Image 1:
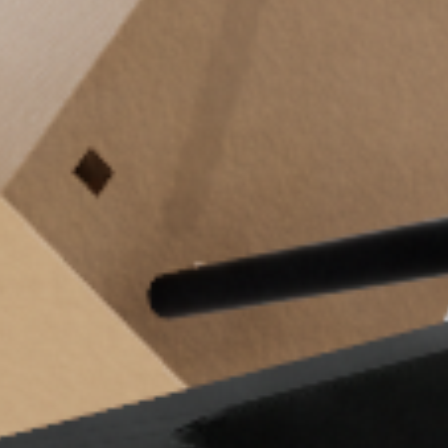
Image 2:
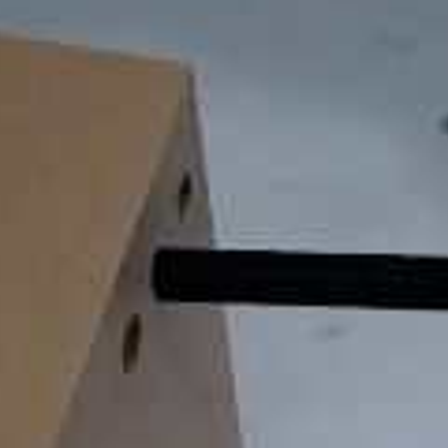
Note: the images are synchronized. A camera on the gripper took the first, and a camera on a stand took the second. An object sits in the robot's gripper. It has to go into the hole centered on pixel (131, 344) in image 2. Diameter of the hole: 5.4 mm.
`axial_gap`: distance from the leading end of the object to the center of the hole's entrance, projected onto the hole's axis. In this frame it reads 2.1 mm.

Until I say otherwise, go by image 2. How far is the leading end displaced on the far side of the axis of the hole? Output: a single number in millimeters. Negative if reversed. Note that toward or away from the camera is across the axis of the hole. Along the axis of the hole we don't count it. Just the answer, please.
-1.9

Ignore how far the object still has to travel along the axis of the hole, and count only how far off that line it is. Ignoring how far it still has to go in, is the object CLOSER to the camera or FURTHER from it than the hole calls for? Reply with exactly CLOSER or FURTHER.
CLOSER

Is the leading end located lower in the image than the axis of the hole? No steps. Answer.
no

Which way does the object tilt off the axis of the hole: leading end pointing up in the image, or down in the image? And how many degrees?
7° down

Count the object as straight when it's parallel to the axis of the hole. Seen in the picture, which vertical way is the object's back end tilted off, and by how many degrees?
Up, 7°

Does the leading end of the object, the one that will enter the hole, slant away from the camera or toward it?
away

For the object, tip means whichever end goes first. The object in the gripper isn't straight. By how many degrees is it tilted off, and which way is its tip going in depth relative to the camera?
5°, tip away from the camera
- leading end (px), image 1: (168, 296)
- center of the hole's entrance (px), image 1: (203, 289)
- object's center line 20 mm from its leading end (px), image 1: (278, 276)
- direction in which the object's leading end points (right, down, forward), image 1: [-0.47, 0.08, 0.88]
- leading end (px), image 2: (160, 274)
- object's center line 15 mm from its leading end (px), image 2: (323, 280)
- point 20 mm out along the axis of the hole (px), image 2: (348, 382)
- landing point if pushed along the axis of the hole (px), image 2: (137, 270)
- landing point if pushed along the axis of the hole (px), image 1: (155, 300)
